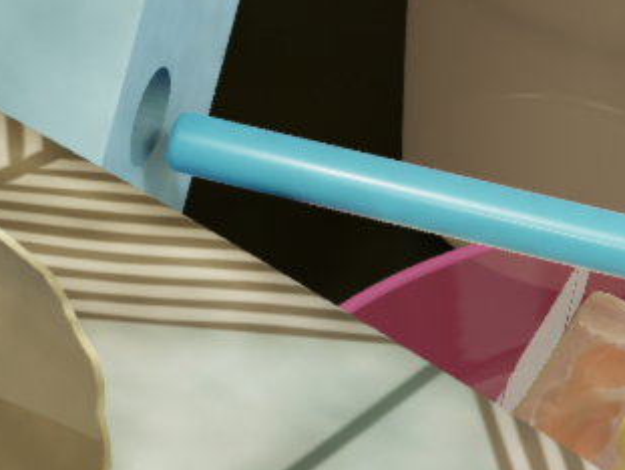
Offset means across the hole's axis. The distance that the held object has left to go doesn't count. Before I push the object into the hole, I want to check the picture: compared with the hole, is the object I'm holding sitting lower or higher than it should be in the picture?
lower
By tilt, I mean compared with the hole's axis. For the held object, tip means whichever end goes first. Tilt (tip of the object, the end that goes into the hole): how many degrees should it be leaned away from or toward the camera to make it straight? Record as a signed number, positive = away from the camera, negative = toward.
4°
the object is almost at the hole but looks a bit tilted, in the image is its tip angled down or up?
its tip is angled down.
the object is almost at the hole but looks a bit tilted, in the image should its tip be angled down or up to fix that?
its tip should be angled up.
